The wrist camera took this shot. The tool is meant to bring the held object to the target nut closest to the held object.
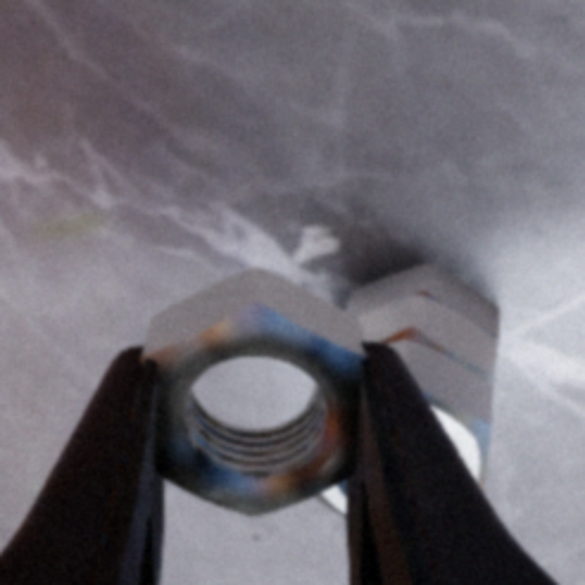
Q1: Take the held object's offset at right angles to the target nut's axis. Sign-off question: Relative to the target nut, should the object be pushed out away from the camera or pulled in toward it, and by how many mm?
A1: Out away from the camera, 15 mm
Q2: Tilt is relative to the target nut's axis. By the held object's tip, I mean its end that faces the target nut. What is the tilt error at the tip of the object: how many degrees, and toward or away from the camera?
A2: 8° away from the camera
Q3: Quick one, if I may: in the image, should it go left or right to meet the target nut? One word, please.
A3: right
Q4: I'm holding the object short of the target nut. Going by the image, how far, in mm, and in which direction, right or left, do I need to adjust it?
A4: 19 mm, right
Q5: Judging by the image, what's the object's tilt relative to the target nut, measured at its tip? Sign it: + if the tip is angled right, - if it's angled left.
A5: -14°
